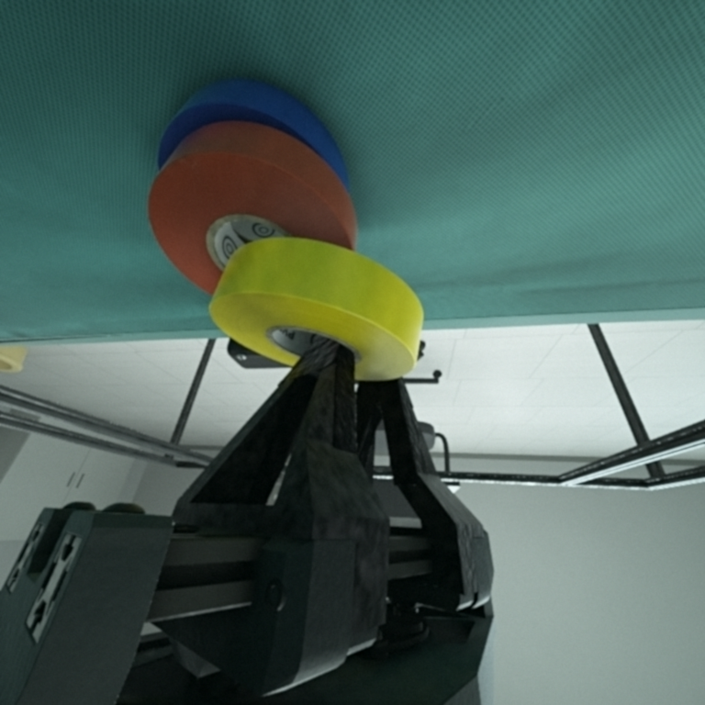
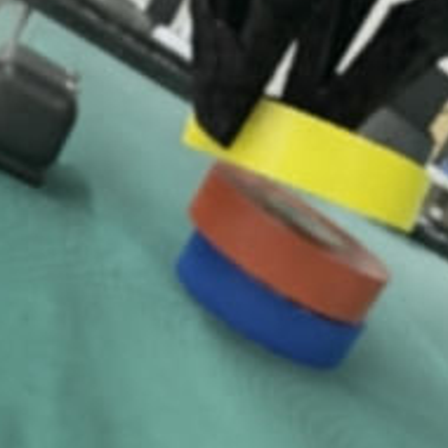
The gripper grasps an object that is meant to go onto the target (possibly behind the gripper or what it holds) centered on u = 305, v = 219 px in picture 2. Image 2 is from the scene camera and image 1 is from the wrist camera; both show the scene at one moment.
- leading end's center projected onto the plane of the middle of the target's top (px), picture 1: (329, 284)
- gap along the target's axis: 11.4 mm
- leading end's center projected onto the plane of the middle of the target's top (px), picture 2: (280, 219)
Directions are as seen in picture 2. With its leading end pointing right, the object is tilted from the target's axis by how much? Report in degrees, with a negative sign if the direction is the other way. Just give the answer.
12
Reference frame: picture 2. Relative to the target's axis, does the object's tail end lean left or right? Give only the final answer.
left
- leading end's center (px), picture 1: (326, 305)
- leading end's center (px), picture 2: (299, 189)
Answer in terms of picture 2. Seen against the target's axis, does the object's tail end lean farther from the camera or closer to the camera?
farther
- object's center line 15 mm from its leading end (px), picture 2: (315, 143)
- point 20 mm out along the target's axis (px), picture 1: (244, 297)
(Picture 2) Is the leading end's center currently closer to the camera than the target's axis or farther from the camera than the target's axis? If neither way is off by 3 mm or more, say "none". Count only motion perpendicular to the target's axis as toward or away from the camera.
closer
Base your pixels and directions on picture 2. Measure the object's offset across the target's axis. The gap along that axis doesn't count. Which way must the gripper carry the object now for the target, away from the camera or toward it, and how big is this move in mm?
Away from the camera, 28.8 mm.
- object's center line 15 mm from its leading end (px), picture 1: (316, 339)
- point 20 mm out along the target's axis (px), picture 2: (335, 171)
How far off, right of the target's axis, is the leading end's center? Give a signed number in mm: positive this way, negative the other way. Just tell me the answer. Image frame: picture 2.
-7.2
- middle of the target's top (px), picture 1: (257, 258)
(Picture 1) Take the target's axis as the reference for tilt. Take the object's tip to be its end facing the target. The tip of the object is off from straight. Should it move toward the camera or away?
away
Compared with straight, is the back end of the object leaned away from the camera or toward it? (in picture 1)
Away from the camera
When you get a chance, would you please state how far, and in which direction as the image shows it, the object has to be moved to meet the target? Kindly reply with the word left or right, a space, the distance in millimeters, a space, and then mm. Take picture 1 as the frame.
left 29.5 mm
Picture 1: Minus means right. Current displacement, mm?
-29.5 mm
